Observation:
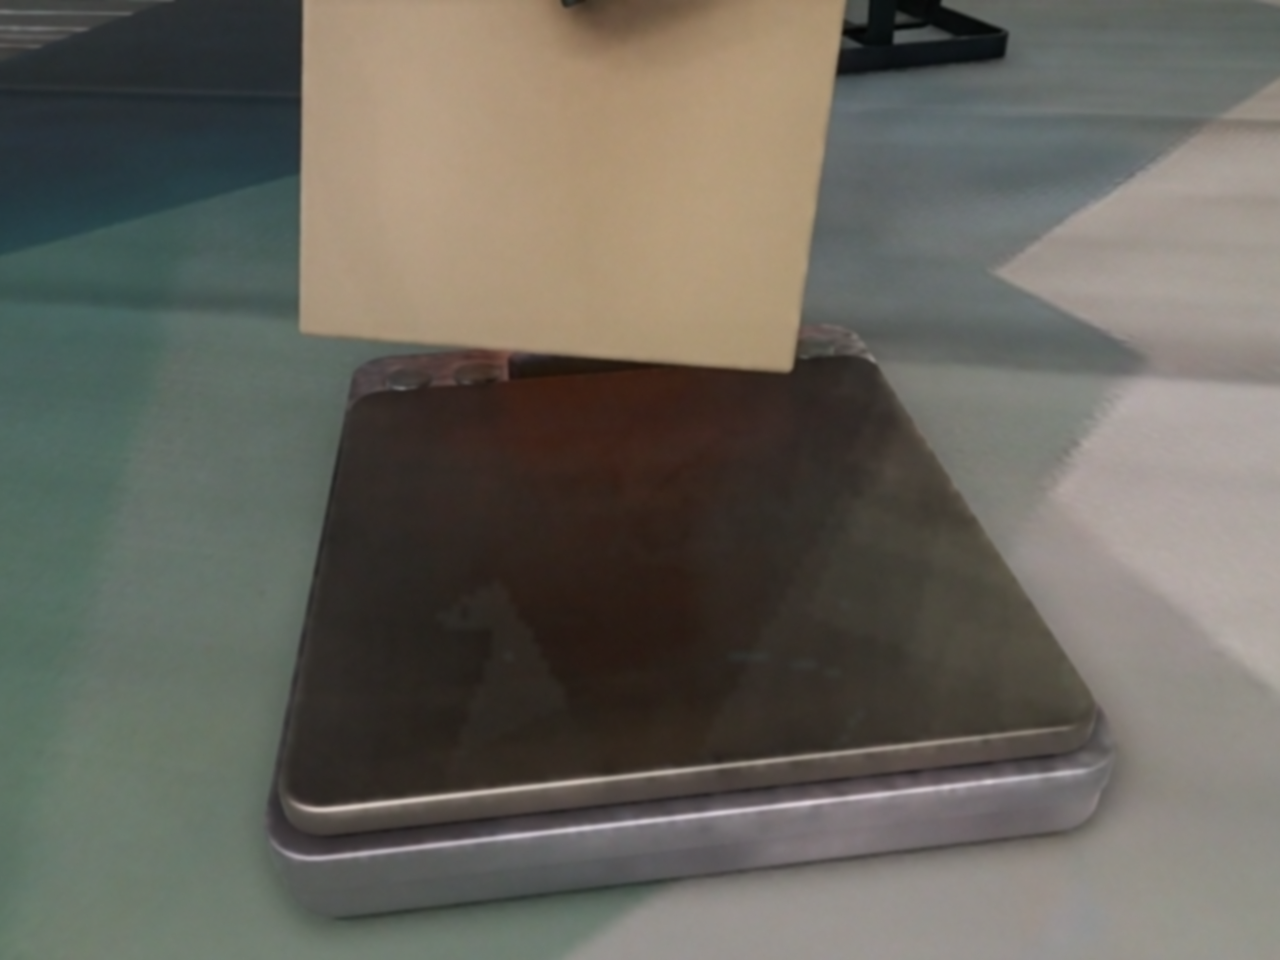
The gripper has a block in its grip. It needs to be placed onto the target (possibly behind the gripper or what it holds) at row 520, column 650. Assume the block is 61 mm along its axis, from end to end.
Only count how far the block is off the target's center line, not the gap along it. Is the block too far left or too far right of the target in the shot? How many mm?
Left, 14 mm
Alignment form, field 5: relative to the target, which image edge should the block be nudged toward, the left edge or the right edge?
Right edge
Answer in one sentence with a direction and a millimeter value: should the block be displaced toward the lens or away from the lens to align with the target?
It should be displaced 10 mm toward the lens.
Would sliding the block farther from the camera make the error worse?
Yes
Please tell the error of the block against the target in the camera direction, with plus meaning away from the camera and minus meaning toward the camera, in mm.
+10 mm
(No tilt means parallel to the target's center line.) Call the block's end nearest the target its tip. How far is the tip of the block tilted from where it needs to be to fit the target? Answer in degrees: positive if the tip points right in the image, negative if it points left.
-8°
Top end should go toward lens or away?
toward
